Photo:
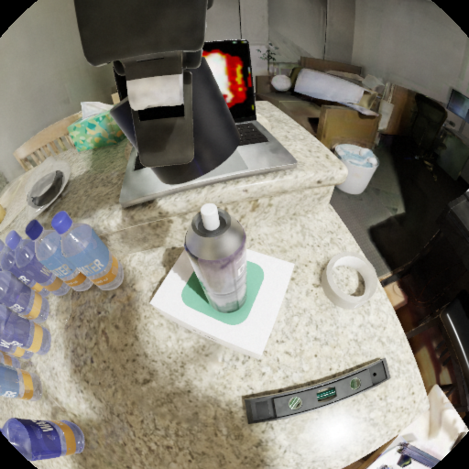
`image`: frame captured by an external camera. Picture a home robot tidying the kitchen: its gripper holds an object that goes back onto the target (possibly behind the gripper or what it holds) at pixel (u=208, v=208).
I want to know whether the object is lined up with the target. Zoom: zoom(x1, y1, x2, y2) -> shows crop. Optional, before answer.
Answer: zoom(140, 100, 280, 240)
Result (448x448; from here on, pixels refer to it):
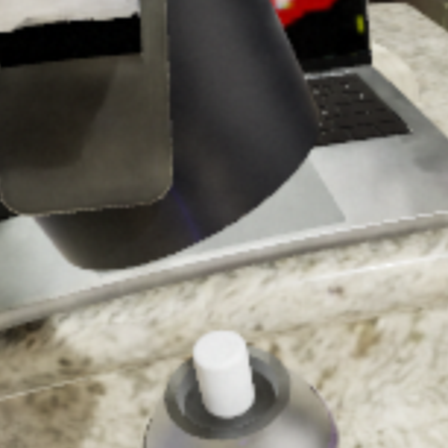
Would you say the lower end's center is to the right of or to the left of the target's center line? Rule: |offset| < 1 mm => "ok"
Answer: ok
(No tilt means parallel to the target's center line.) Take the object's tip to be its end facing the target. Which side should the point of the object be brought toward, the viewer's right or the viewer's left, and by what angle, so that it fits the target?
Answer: The viewer's left, 17°
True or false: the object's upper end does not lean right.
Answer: true
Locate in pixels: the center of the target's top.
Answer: (218, 346)
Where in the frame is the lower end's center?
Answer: (182, 168)
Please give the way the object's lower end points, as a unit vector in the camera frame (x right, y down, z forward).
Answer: [0.35, 0.55, 0.76]
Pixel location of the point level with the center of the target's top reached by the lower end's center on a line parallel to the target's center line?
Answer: (217, 347)
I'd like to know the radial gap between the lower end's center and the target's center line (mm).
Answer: 0 mm
